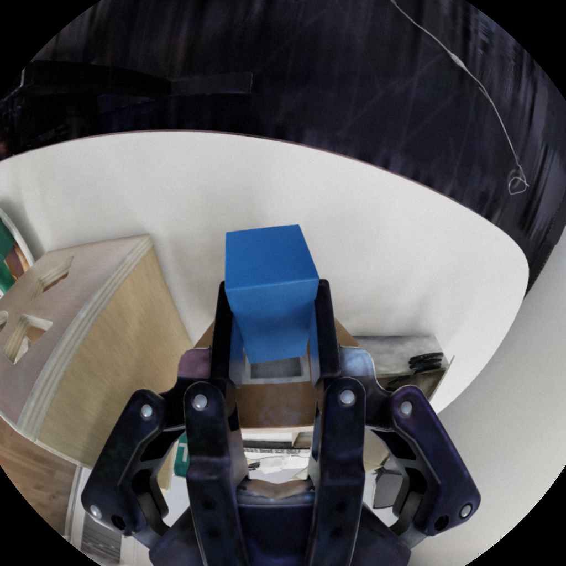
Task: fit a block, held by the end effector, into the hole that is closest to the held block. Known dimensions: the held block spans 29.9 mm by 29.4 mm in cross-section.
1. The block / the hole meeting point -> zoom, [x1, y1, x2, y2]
[170, 210, 390, 430]
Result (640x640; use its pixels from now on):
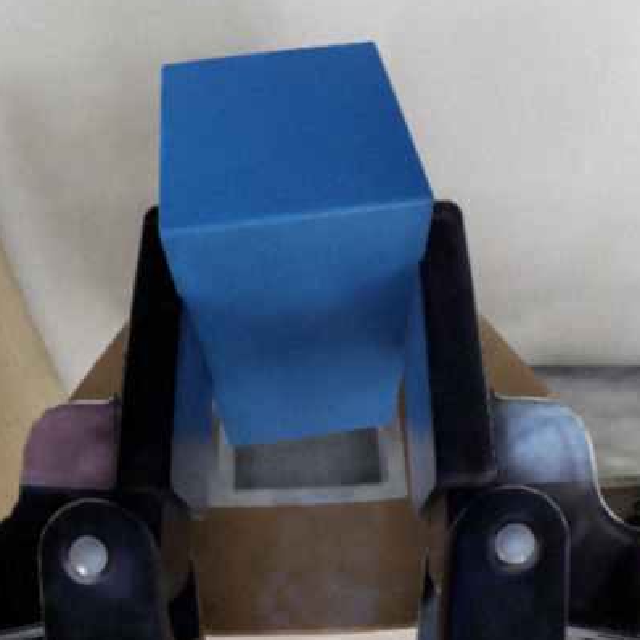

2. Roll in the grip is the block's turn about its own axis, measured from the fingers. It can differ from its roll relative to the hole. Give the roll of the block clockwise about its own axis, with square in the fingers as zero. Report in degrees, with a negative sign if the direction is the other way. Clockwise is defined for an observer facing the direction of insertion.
-8.6

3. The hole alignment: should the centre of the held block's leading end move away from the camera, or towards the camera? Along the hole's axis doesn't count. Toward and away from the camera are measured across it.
towards

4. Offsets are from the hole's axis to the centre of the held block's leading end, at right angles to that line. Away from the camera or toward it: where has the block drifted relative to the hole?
Away from it

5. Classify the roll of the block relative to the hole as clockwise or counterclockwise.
counterclockwise

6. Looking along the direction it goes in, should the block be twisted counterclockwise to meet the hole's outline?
No.

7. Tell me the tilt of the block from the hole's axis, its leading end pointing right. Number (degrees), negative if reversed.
-1.3

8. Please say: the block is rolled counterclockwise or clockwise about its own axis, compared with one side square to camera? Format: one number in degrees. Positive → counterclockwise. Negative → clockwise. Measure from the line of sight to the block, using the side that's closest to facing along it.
4.4

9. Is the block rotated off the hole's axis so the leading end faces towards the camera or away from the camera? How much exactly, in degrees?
towards, 0.4°

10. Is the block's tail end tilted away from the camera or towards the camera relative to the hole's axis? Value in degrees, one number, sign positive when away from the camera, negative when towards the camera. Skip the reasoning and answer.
0.4
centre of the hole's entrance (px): (300, 409)
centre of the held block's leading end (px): (299, 364)
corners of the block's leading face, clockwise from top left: (215, 309), (360, 289), (393, 424), (229, 448)
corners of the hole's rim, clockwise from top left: (222, 342), (374, 334), (389, 482), (218, 490)
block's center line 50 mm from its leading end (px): (285, 179)
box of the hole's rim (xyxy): [218, 334, 389, 490]
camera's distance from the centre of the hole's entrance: 13.1 cm
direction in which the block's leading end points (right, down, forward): [0.00, 0.66, 0.75]
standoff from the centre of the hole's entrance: 0.007 m
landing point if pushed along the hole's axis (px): (301, 380)
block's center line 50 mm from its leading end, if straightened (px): (276, 182)
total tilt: 1.4°
